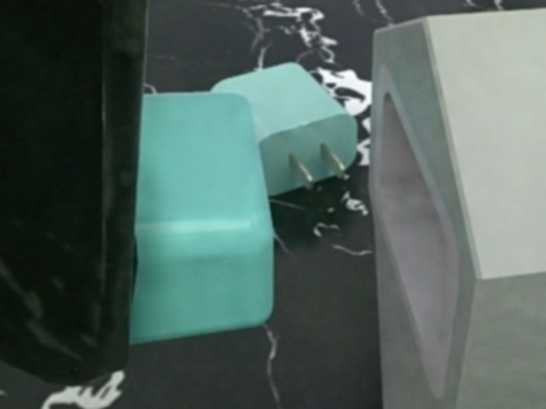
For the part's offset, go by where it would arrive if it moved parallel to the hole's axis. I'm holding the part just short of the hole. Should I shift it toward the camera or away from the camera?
I should shift it toward the camera.
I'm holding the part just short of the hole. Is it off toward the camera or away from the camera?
It's off away from the camera.
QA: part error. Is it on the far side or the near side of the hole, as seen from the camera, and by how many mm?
Far side, 4 mm
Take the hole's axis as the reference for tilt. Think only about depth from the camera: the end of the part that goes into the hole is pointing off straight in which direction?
Away from the camera
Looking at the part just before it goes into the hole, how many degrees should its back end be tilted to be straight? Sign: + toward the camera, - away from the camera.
-3°
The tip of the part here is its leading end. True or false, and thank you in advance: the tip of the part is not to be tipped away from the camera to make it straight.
True
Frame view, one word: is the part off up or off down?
up
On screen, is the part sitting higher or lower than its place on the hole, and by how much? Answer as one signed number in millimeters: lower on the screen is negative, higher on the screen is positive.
+6 mm
